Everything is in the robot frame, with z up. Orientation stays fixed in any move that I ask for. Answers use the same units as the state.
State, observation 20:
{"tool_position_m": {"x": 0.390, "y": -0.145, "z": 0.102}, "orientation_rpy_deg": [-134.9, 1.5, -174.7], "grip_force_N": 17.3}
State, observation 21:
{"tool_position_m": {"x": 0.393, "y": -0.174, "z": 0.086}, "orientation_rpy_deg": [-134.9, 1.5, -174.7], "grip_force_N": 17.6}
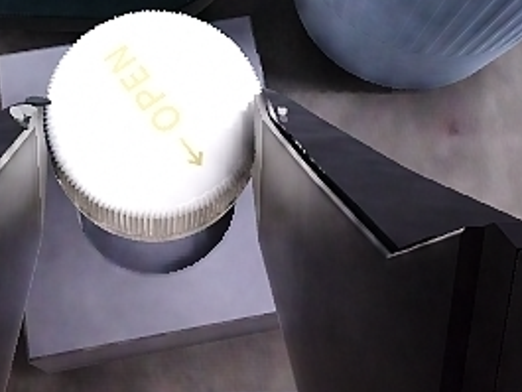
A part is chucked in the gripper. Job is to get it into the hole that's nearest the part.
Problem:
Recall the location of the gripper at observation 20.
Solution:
{"x": 0.390, "y": -0.145, "z": 0.102}

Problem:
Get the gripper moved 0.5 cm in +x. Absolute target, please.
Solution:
{"x": 0.398, "y": -0.174, "z": 0.086}
